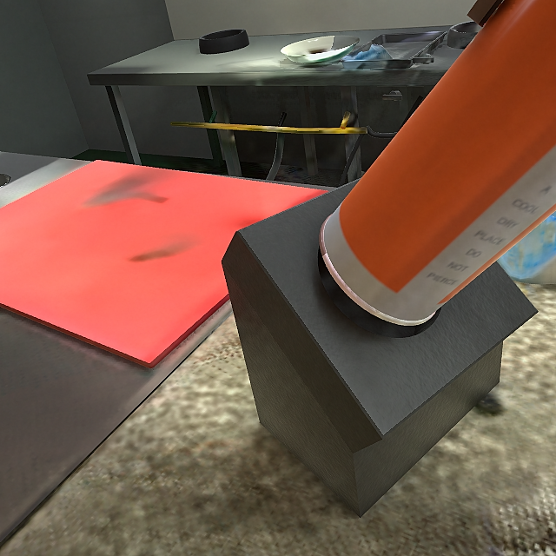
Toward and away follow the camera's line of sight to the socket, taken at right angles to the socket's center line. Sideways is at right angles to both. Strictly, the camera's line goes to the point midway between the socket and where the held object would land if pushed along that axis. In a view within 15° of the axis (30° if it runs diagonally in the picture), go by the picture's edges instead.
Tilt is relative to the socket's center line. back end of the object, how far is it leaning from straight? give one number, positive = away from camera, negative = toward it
+13.7°

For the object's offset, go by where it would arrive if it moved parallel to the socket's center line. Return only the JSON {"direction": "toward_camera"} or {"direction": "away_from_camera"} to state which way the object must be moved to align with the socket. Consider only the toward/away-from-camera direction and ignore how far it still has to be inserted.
{"direction": "away_from_camera"}

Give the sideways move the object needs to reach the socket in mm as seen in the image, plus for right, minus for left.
+3.3 mm
